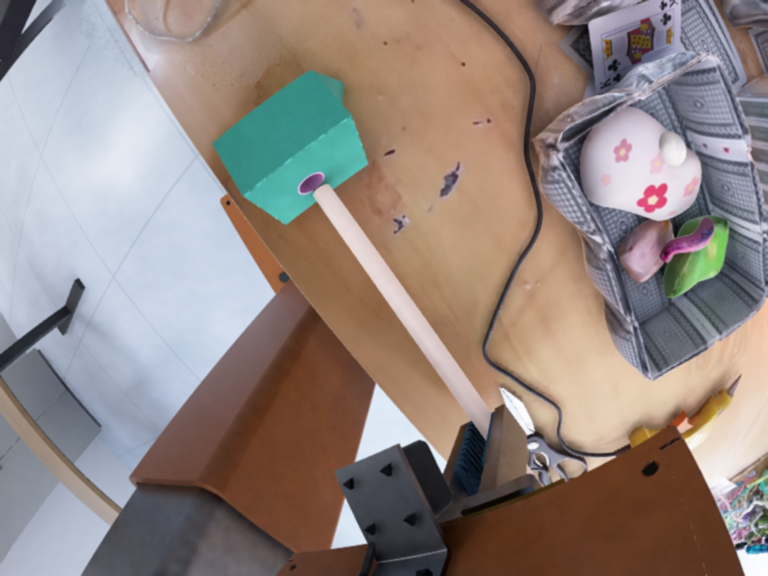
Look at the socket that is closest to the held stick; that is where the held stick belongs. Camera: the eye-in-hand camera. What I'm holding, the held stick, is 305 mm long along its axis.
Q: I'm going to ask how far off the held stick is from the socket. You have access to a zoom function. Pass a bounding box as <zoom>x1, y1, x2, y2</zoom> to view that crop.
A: <zoom>300, 150, 400, 250</zoom>
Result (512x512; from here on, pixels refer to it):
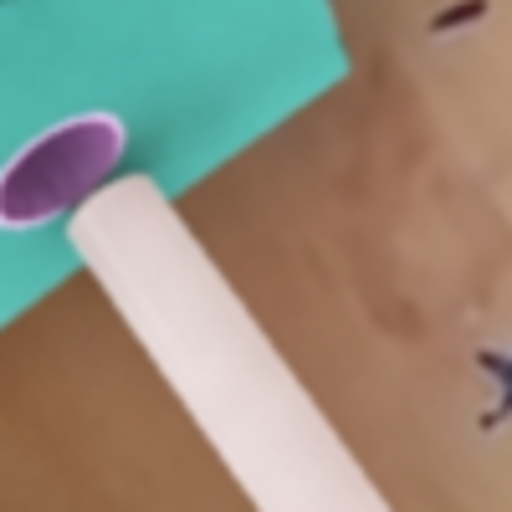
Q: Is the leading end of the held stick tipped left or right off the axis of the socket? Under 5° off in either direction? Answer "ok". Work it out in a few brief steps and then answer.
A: Leading end at (109, 207)
30 mm back along its center line: (263, 420)
If it were straight, that would be at (265, 420)
The difference has a component of 2.1 px left
At about 9.8 px/mm, that's 2.1 / 9.8 = 0.2 mm
Its back end leans asin(0.2 / 30) = 0° that way
Answer: ok
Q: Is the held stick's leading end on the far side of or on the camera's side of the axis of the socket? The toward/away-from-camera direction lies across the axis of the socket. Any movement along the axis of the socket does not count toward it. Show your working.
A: Leading end at (109, 207), socket at (57, 171)
Gap along the axis ≈ 2.7 mm
Pushed straight in, it lands at (96, 189)
Its miss has a component of 37.0 px away from the camera
Scale that way ≈ 4.22 px/mm
Offset = 37.0 / 4.22 = 8.8 mm
Answer: Far side
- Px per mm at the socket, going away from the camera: 4.4
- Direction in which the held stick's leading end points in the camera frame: [-0.57, -0.81, 0.14]
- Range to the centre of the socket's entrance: 18.9 cm
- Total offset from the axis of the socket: 9.0 mm
